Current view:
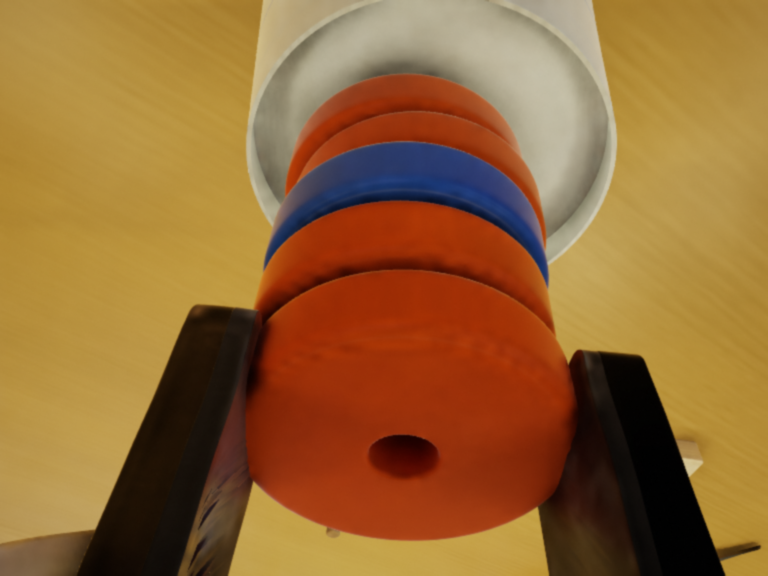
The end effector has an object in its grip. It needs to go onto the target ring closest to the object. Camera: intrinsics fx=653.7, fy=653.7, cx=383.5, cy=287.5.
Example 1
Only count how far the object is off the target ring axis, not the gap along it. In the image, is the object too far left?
No
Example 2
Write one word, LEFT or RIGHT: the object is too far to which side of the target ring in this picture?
RIGHT
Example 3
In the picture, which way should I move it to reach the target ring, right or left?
left
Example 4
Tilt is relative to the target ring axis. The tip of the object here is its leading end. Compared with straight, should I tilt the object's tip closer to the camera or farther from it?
Closer to the camera.
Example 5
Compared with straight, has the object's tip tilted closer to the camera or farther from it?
Farther from the camera.
